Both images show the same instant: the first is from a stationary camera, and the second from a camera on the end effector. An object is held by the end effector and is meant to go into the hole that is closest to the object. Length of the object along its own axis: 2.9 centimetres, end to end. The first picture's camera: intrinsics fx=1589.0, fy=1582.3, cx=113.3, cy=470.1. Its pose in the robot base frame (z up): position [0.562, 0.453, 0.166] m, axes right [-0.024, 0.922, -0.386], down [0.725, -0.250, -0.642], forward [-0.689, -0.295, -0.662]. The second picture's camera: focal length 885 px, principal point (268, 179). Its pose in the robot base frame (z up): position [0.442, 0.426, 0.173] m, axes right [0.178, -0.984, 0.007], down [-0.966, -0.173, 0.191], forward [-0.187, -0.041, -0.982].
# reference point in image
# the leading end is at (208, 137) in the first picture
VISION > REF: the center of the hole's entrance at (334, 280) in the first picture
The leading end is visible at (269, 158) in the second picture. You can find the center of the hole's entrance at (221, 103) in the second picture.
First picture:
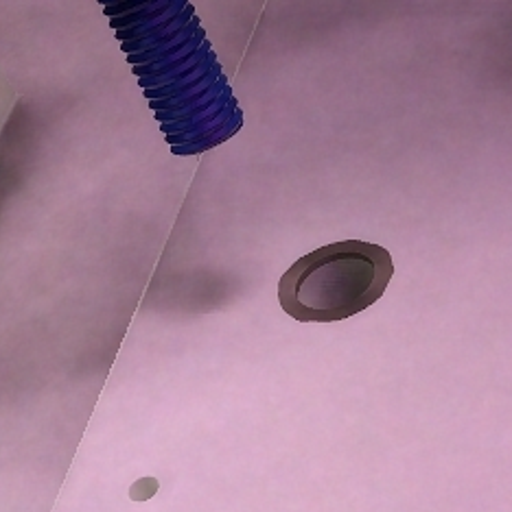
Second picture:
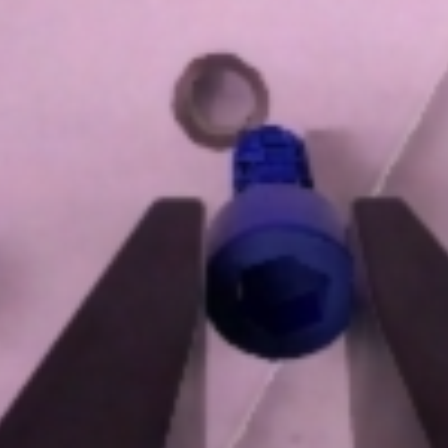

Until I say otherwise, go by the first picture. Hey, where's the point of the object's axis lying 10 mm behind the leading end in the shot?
(169, 48)

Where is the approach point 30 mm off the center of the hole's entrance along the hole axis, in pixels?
(241, 52)

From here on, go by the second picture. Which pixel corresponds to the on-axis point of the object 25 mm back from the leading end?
(275, 275)

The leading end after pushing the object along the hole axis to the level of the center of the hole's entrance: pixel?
(268, 132)

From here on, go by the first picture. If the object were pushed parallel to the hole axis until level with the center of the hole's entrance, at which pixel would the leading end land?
(273, 281)

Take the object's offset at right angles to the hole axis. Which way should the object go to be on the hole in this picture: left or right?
right

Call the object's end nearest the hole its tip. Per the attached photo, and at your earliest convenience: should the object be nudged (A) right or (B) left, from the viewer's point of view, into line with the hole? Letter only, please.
A

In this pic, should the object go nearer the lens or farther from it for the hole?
Nearer

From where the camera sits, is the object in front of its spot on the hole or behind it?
behind

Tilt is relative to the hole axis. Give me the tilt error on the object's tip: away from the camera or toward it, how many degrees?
Toward the camera, 13°

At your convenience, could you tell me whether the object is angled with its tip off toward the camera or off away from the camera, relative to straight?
Toward

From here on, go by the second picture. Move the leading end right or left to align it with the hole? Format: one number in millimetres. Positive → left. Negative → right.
+6.2
